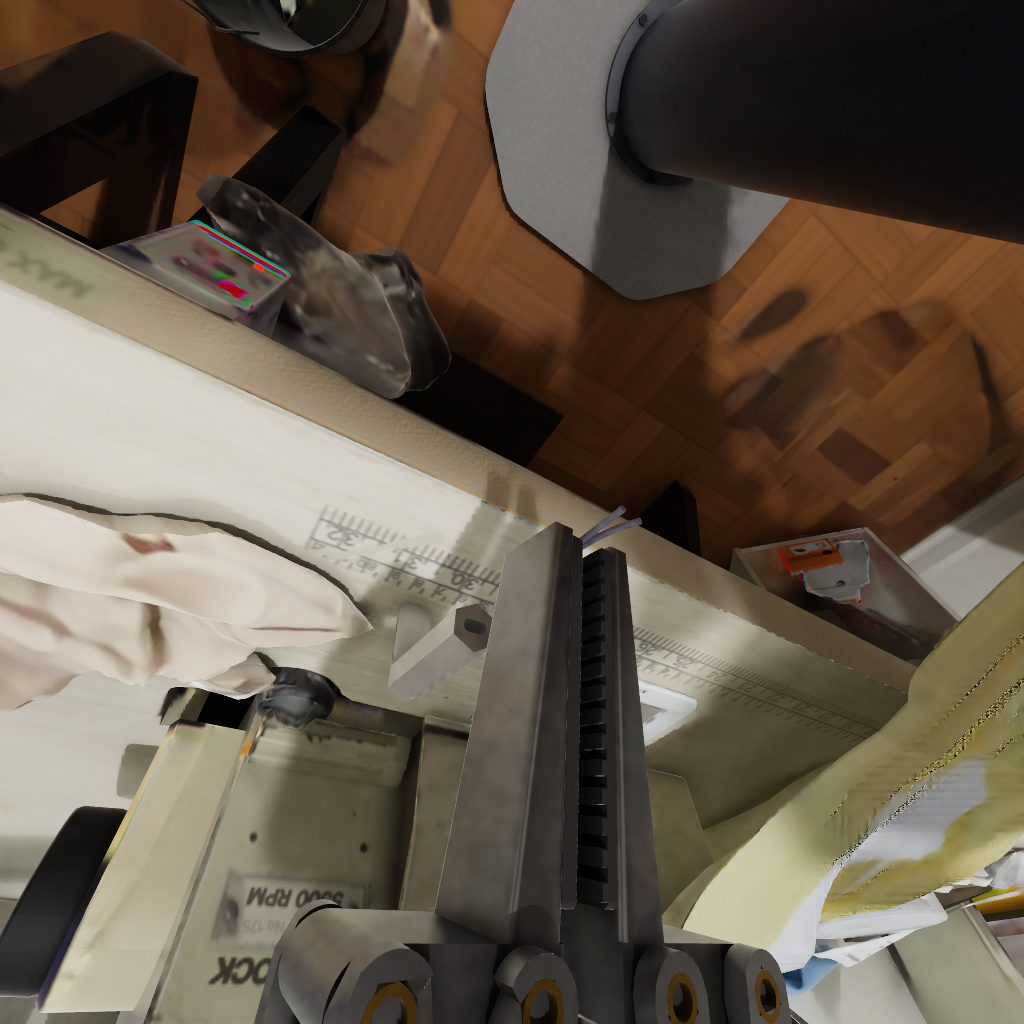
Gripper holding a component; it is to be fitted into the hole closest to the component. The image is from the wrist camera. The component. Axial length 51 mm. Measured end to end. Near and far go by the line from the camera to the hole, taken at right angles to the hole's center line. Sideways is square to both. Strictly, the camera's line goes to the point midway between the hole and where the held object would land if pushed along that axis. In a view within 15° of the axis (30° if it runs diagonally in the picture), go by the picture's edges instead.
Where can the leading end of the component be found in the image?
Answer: x=496, y=611

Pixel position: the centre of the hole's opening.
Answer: x=475, y=626

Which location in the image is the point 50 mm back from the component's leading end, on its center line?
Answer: x=624, y=512

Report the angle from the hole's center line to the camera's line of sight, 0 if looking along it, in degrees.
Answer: 37°

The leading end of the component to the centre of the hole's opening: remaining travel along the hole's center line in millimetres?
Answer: 15 mm

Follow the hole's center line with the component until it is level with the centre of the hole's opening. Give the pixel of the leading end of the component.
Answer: x=470, y=631

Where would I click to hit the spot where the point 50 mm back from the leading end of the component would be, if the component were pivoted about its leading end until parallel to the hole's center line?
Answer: x=623, y=512

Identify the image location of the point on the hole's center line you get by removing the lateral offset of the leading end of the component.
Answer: x=501, y=606

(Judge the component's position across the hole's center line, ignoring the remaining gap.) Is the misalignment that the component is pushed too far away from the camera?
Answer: No

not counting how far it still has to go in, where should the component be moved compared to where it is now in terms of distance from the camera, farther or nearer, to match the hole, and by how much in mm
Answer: farther, 2 mm

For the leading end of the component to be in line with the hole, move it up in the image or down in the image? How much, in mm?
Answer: 0 mm
